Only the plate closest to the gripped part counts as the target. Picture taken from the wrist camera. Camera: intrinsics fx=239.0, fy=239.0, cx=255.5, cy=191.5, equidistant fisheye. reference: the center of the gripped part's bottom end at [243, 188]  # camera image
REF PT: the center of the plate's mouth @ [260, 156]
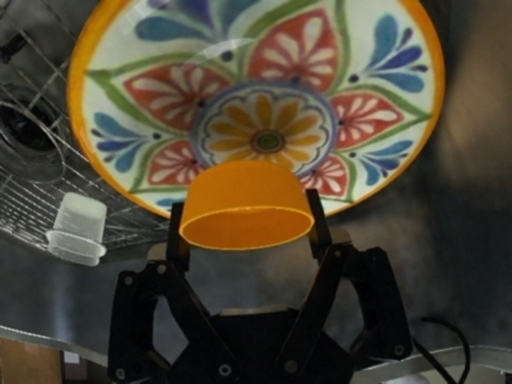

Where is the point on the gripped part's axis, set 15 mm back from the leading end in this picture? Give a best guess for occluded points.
[245, 211]

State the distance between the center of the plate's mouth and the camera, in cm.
16.6 cm

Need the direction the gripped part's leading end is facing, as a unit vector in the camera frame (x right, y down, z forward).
[-0.09, -0.89, 0.45]

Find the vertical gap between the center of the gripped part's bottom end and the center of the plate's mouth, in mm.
29.1

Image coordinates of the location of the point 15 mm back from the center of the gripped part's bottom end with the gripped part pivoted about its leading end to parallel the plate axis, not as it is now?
[245, 210]

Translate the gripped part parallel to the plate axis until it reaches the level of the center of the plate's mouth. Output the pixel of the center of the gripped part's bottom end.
[241, 152]

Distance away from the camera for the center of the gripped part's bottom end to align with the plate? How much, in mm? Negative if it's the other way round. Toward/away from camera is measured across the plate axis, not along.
5.6

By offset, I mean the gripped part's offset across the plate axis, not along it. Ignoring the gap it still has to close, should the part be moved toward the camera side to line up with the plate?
No

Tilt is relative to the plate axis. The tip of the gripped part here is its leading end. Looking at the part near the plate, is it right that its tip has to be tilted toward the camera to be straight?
No

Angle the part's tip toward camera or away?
away

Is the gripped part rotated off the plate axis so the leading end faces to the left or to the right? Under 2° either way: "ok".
ok
